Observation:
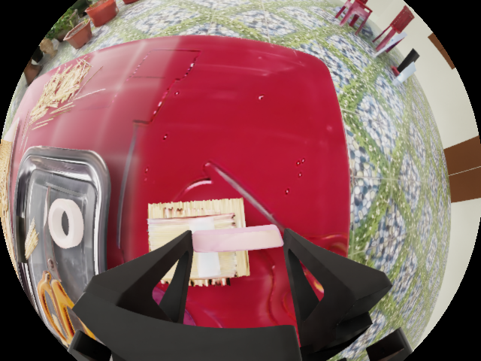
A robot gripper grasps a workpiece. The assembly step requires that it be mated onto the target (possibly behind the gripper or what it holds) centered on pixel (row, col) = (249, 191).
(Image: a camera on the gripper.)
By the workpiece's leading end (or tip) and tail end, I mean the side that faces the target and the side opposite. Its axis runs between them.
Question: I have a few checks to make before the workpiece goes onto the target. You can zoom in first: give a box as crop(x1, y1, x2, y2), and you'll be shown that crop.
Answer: crop(130, 61, 430, 361)
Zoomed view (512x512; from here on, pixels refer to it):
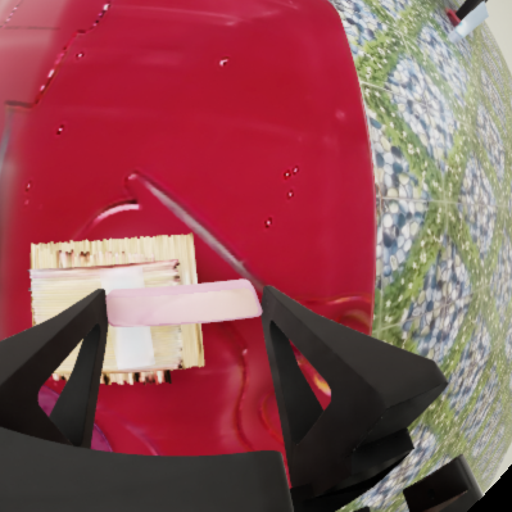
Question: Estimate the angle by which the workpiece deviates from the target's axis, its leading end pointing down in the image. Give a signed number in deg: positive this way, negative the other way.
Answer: -10
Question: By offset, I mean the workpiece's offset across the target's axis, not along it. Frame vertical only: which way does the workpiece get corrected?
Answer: Toward the bottom
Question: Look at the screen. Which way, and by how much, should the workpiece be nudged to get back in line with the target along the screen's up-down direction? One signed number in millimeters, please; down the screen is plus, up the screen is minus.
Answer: +11.2 mm
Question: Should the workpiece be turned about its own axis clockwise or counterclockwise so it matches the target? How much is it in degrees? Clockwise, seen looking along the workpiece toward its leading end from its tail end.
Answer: Clockwise, 1°
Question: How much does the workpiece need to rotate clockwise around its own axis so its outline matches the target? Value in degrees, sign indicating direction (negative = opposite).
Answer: +1
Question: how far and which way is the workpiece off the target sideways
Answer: 34.3 mm right
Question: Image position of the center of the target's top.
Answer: (105, 321)
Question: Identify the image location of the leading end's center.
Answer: (183, 301)
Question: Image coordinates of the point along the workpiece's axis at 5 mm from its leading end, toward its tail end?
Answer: (183, 305)
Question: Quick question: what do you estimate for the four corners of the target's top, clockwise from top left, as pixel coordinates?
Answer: (26, 265), (179, 258), (189, 368), (40, 373)
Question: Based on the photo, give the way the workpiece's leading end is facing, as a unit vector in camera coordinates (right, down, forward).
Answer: [0.01, 0.01, 1.00]
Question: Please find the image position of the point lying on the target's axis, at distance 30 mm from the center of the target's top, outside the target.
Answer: (94, 340)
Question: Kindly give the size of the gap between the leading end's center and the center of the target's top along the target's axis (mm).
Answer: 7.9 mm
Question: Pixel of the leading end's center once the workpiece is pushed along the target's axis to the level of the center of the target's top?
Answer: (181, 298)
